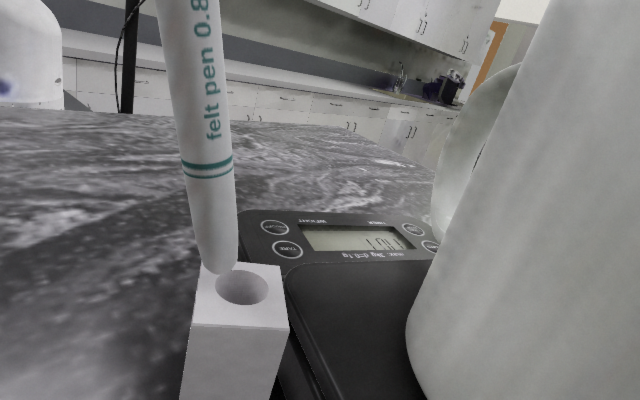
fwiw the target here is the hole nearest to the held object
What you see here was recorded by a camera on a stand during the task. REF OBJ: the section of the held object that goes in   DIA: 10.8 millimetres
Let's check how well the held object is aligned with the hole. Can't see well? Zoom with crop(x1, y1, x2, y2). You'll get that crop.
crop(150, 130, 350, 330)
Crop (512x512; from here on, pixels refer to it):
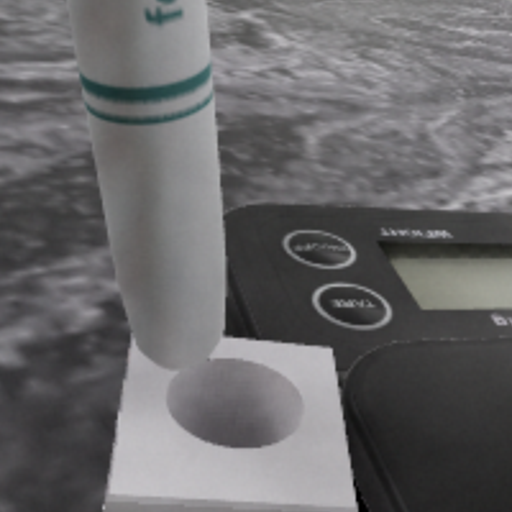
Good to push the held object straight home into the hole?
Not yet. Swing the held object's tail end 13° right and 6° away from the camera, pivoting on its leading end. Move the held object 6.5 mm right. Then slide it straight in.
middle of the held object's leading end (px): [182, 354]
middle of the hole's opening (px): [236, 400]
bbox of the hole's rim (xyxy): [166, 358, 304, 448]
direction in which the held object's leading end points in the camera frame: [-0.04, 0.86, 0.51]
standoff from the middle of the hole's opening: 5.3 mm
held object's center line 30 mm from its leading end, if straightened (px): [233, 88]
